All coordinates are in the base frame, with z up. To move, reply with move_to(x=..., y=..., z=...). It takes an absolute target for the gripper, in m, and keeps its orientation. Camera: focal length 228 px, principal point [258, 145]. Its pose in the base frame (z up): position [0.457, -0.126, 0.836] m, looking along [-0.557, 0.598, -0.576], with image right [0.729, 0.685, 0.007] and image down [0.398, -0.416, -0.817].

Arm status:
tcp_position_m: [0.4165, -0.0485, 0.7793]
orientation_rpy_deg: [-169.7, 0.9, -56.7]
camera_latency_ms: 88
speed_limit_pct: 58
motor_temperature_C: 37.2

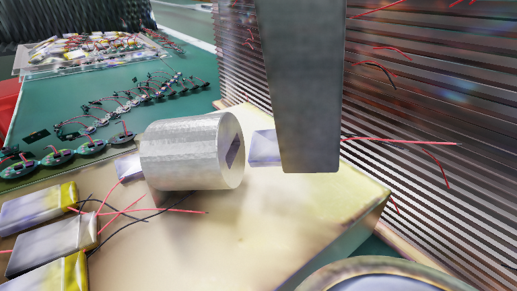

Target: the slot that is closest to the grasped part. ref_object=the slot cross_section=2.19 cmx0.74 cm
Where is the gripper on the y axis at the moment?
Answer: -0.0485 m
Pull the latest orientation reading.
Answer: [-169.7, 0.9, -56.7]
